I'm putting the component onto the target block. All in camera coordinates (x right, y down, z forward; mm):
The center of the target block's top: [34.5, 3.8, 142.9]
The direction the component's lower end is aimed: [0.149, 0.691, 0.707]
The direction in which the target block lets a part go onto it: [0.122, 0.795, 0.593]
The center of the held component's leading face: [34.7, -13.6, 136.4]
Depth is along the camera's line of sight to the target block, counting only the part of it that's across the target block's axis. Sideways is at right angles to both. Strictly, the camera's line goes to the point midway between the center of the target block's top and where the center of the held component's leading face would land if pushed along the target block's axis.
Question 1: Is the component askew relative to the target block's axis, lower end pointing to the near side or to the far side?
Far side

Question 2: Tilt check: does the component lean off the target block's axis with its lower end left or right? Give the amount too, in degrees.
0°

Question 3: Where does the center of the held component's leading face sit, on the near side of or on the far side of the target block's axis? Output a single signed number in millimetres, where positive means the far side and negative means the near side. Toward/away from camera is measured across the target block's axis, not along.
+5.5

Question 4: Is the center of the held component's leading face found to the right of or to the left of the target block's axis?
Right
